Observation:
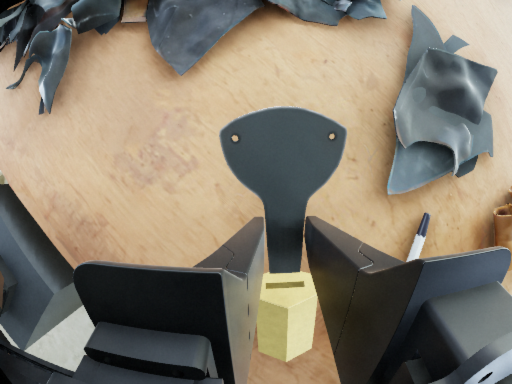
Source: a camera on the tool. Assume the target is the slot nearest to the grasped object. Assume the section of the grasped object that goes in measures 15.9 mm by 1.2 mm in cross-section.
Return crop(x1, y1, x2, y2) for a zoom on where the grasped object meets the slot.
crop(190, 160, 370, 340)
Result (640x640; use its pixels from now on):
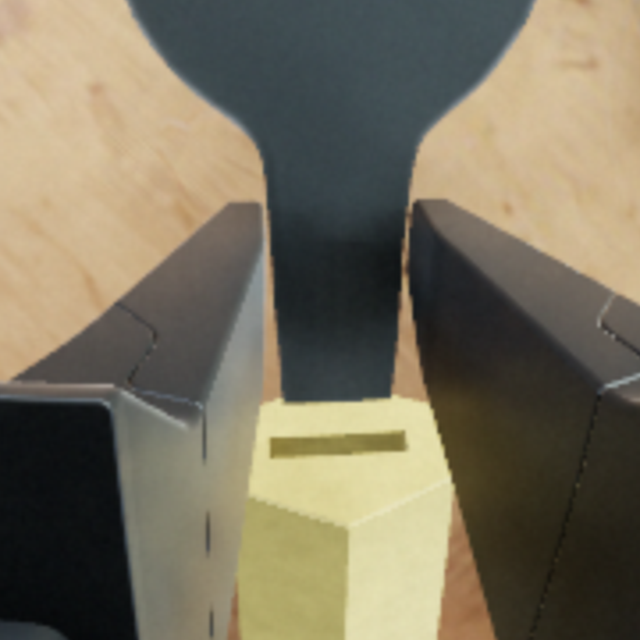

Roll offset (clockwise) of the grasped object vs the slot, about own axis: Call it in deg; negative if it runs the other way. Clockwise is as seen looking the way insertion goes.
1
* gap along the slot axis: 11.0 mm

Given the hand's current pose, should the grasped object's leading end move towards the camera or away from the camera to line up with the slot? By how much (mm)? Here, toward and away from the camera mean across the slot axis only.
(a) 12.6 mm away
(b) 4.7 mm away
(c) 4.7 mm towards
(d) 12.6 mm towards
b

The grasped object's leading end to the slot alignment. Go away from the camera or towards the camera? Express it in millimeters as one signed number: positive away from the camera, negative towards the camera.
4.7
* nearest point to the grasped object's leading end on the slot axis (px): (339, 380)

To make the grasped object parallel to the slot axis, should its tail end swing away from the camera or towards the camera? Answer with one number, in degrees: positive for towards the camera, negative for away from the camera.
-3

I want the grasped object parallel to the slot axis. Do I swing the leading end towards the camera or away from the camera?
towards
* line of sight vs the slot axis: 53°

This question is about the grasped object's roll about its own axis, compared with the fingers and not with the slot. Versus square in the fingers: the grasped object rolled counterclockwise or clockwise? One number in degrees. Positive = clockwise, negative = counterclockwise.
1
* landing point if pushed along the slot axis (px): (336, 465)
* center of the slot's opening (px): (338, 444)
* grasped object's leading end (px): (336, 400)
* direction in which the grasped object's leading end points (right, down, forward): [0.05, 0.94, 0.35]

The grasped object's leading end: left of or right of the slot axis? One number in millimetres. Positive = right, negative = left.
-0.3
